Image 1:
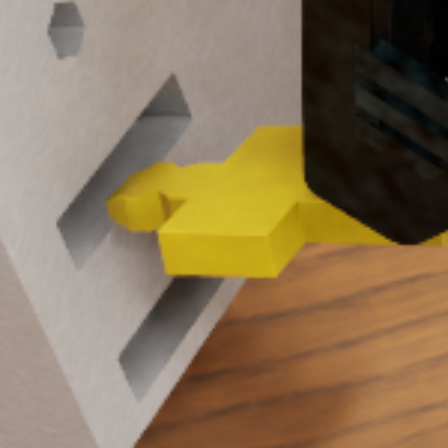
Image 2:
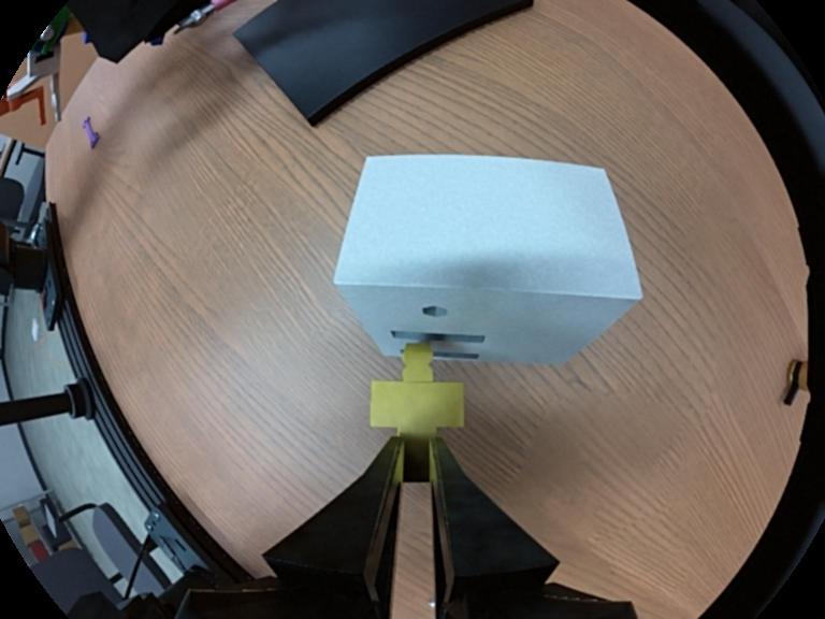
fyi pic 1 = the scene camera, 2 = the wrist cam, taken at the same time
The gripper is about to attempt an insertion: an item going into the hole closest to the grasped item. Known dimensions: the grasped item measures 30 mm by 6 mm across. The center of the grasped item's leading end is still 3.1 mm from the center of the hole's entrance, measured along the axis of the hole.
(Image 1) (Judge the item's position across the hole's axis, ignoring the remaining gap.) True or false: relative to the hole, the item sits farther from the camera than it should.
False
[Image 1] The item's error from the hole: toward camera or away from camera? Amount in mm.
Toward camera, 6 mm.
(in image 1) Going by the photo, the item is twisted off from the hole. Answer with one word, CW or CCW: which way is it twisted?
CW
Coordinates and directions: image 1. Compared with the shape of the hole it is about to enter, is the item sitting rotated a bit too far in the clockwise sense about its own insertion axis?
Yes
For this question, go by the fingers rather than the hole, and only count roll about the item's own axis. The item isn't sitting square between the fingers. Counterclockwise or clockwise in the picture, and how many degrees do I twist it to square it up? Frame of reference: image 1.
Counterclockwise, 7°
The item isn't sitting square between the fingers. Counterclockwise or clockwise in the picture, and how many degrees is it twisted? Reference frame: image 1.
Clockwise, 7°
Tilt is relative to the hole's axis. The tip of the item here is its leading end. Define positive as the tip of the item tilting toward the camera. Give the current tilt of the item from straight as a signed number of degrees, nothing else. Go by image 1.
6
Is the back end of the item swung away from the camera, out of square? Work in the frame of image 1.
Yes
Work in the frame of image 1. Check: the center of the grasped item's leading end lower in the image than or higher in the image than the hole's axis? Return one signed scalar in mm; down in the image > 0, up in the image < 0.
3
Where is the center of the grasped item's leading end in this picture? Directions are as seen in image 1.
(120, 196)
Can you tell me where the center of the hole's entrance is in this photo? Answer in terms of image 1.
(127, 169)
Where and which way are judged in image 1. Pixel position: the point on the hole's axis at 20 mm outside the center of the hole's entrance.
(258, 170)
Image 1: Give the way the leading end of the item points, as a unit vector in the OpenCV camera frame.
[-0.92, 0.02, 0.40]
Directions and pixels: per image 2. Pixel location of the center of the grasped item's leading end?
(417, 343)
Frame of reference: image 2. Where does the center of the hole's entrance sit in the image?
(437, 337)
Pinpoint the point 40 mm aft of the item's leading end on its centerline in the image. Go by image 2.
(416, 463)
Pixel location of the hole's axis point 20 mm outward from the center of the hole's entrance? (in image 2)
(432, 395)
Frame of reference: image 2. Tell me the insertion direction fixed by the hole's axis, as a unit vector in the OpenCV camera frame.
[0.10, -0.91, 0.39]
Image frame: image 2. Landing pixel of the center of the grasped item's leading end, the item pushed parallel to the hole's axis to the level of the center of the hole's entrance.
(418, 335)
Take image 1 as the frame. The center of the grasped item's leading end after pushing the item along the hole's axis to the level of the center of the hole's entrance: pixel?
(100, 195)
